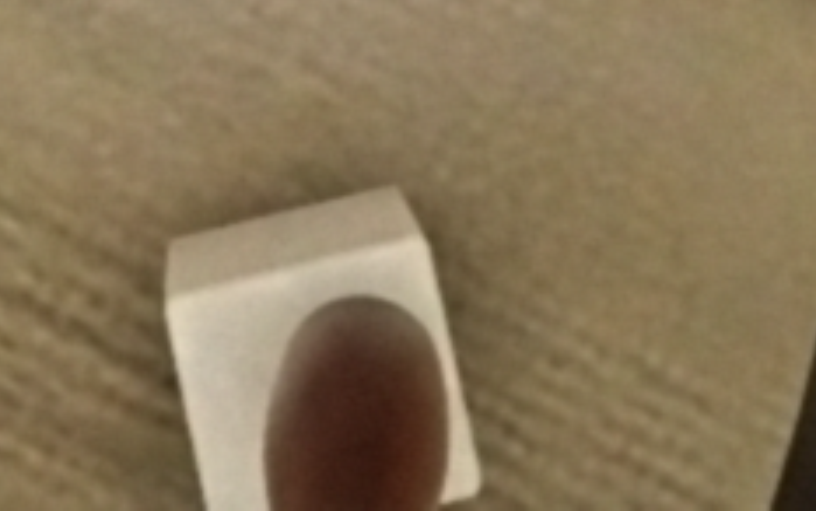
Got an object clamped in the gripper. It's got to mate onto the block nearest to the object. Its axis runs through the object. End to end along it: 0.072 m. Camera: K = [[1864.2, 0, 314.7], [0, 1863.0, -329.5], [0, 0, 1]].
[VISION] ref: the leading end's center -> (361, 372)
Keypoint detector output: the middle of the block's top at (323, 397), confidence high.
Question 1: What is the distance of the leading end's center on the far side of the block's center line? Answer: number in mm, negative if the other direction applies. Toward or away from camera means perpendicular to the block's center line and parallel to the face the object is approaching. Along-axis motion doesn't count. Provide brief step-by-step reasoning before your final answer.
Leading end at (361, 372), block at (323, 397)
Gap along the axis ≈ 3.0 mm
Pushed straight on, it lands at (358, 364)
Its miss has a component of 22.8 px toward the camera
Scale that way ≈ 9.24 px/mm
Offset = 22.8 / 9.24 = 2.5 mm
Final answer: -2.5
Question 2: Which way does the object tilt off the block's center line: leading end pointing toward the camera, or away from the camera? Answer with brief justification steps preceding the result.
Leading end at (361, 372)
30 mm back along its center line: (361, 489)
If it were straight, that would be at (390, 472)
The difference has a component of 9.7 px away from the camera
At about 11.02 px/mm, that's 9.7 / 11.02 = 0.9 mm
Its back end leans asin(0.9 / 30) = 2° that way, so its leading end points toward the camera
Final answer: toward
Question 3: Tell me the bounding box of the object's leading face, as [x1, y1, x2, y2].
[281, 291, 441, 453]
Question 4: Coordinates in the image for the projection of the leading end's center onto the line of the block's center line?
(325, 406)
